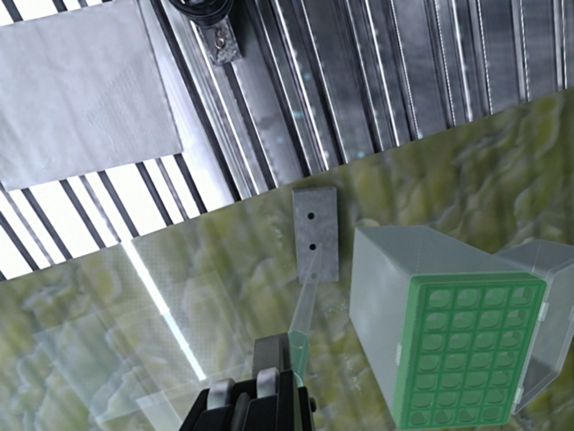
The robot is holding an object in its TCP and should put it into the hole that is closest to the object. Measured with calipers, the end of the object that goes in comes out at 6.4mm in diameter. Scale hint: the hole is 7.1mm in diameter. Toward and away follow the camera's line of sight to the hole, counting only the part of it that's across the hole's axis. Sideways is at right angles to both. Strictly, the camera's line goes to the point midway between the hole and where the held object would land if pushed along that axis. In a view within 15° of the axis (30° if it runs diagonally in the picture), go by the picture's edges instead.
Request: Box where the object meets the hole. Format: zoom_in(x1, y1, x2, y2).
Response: zoom_in(260, 190, 360, 290)
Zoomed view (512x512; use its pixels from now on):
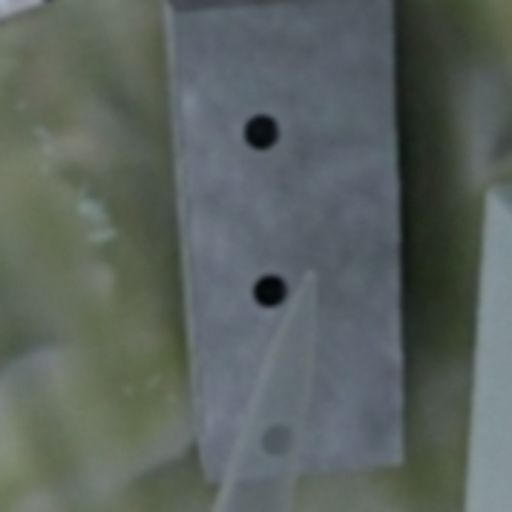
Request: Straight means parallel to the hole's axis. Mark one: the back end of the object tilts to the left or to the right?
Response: left
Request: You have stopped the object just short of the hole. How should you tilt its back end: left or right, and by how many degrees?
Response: Right, 16.3°
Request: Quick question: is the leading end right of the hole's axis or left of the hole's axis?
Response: right
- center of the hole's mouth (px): (270, 291)
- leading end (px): (310, 275)
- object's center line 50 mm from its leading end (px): (279, 400)
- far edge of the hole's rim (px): (277, 306)
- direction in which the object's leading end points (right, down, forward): [0.23, -0.30, 0.93]
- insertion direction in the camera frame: [-0.05, -0.25, 0.97]
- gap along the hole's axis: 0.3 mm
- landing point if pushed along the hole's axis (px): (310, 274)
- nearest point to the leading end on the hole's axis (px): (270, 292)
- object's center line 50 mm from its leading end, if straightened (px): (368, 386)
